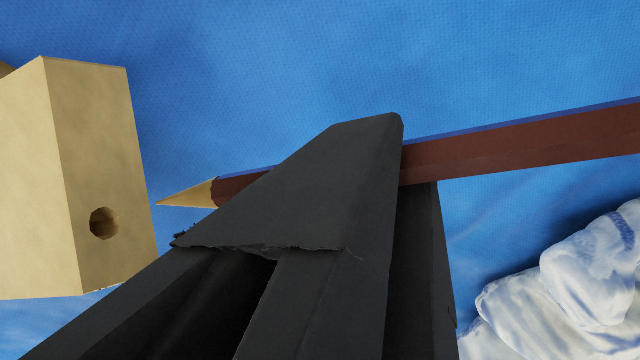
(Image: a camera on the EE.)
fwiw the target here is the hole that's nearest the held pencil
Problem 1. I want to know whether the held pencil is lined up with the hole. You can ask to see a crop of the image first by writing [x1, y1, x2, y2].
[50, 90, 280, 320]
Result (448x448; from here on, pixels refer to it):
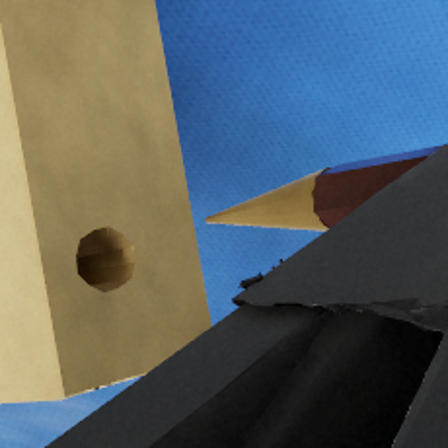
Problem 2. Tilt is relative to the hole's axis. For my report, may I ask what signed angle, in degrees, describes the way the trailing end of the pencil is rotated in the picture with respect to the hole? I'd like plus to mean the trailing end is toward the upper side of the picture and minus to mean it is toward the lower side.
-2°
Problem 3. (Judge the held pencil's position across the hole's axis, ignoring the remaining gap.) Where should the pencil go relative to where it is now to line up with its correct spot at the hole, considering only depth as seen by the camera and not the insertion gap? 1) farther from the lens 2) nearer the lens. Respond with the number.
2
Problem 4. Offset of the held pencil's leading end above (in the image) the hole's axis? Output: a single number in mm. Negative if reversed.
2
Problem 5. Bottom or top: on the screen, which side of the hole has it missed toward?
top
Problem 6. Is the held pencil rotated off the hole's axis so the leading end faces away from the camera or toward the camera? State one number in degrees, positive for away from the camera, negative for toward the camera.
-1
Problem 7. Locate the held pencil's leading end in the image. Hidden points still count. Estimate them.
(206, 220)
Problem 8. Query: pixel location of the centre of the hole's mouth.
(106, 259)
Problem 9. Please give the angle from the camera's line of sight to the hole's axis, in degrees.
32°
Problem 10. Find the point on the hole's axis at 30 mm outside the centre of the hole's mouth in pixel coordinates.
(272, 226)
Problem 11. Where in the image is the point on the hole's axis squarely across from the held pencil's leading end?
(199, 241)
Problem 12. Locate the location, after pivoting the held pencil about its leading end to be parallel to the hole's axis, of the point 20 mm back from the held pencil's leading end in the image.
(332, 193)
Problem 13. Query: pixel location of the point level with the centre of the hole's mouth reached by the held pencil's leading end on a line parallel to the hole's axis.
(114, 239)
